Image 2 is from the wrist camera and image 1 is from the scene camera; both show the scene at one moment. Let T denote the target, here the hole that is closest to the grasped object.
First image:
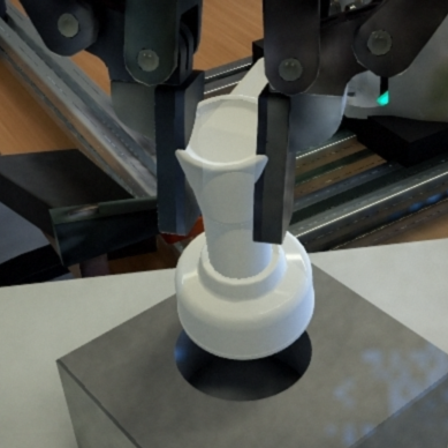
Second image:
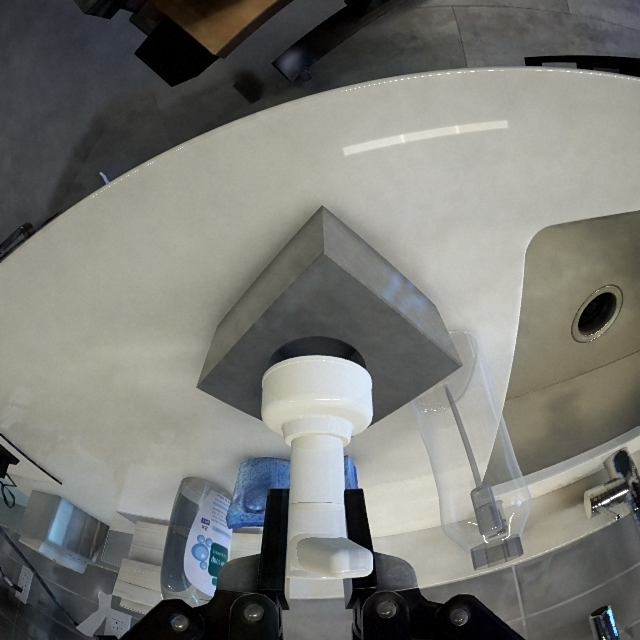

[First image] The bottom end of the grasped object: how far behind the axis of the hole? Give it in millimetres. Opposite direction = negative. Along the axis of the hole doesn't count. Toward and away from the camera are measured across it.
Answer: 7

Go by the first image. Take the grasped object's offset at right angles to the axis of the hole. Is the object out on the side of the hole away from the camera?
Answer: Yes

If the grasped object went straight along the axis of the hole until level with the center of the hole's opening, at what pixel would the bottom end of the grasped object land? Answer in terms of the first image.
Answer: [246, 332]

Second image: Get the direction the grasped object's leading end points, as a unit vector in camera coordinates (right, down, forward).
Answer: [0.00, -0.77, 0.64]

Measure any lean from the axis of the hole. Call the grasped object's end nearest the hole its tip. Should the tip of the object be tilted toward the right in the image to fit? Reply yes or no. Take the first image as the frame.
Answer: no

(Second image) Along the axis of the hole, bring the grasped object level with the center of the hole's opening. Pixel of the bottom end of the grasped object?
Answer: [316, 361]

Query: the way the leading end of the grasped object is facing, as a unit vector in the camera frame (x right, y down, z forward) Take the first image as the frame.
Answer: [0.11, 0.61, 0.79]

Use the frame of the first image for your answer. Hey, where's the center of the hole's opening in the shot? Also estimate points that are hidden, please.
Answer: [242, 348]

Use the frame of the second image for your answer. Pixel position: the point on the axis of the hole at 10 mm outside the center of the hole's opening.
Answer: [316, 391]

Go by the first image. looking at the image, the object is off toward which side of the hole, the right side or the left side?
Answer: the right side

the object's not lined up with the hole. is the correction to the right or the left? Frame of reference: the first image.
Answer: to the left

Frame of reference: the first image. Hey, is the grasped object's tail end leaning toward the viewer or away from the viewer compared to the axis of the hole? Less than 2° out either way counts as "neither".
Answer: toward

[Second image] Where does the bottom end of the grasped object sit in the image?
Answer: [316, 385]

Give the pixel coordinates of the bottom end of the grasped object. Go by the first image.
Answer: [245, 301]

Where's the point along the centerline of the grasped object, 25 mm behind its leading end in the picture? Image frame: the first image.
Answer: [239, 249]

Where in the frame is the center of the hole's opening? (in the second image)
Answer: [316, 373]

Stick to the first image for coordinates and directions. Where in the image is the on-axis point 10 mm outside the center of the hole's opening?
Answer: [241, 325]
